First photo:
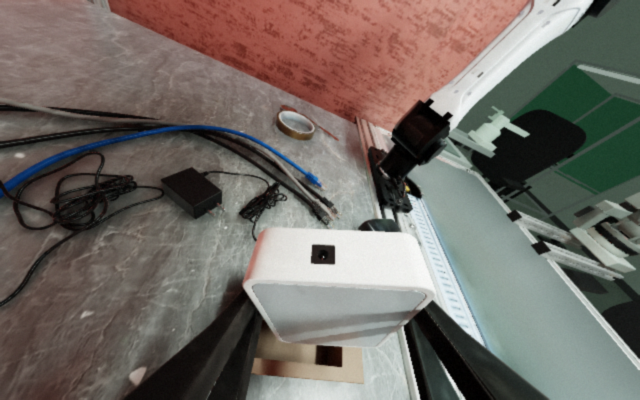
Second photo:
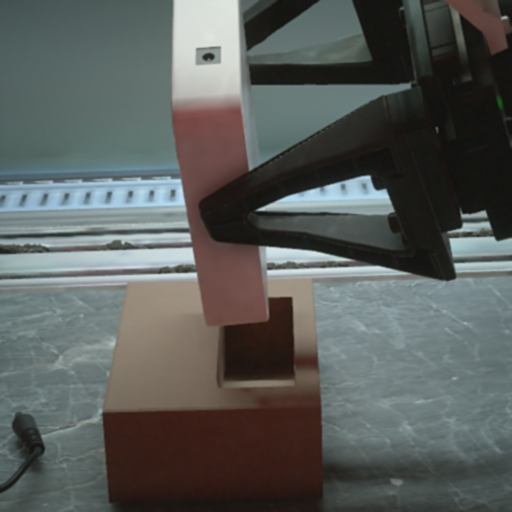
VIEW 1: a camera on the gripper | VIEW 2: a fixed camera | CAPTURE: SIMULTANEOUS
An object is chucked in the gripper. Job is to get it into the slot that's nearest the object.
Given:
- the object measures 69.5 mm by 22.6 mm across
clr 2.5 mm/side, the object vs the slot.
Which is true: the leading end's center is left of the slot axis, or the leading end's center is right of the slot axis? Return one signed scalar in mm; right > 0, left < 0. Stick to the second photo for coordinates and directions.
-6
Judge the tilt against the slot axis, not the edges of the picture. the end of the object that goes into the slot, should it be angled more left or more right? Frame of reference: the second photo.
left
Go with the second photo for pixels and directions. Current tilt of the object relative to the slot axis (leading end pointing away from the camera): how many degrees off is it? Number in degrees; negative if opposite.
23
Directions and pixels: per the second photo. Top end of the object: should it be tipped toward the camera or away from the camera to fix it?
away
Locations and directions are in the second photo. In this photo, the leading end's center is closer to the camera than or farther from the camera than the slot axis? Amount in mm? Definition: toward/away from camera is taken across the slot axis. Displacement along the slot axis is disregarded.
farther, 13 mm
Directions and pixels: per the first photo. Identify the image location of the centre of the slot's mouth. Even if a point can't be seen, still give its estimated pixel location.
(300, 339)
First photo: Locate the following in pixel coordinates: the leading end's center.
(328, 327)
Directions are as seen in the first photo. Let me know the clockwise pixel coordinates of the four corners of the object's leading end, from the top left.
(290, 308), (367, 312), (372, 348), (285, 343)
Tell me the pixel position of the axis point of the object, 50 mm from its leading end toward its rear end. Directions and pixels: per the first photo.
(331, 303)
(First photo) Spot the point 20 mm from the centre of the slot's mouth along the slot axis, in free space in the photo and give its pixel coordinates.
(309, 336)
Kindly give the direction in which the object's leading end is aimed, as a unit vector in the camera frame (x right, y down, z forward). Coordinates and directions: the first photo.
[0.00, 0.73, 0.68]
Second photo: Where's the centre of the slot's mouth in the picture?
(256, 339)
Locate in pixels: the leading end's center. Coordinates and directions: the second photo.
(236, 264)
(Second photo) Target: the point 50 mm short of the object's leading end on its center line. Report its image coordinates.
(222, 164)
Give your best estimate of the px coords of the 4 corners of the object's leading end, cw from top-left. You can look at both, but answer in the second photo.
(206, 209), (264, 205), (269, 324), (207, 328)
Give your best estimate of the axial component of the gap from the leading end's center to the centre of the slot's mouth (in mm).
24 mm
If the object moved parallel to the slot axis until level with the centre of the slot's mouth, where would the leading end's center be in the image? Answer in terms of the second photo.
(239, 324)
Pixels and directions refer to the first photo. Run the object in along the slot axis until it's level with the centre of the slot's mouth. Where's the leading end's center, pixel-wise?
(316, 331)
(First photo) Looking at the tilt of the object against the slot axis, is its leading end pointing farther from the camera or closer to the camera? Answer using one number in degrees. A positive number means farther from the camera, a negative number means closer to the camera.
20
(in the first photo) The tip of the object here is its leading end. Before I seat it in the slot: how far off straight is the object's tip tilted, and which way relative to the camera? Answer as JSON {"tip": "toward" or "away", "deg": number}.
{"tip": "away", "deg": 20}
